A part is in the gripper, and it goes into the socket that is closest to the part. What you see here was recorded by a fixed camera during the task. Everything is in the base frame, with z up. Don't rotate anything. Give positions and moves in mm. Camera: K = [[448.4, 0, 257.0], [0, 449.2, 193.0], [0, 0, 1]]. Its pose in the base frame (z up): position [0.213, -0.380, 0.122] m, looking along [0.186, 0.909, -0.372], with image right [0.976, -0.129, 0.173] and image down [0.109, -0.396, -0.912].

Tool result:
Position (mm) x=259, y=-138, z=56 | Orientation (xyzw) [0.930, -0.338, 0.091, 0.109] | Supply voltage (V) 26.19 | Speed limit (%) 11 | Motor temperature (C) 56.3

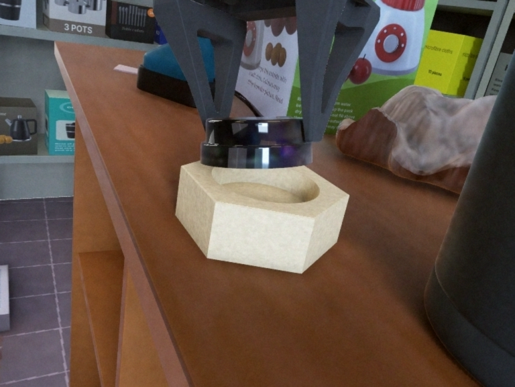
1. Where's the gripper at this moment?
x=259, y=-138, z=56

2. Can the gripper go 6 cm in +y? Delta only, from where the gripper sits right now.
x=0, y=60, z=0

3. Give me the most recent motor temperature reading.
56.3 C
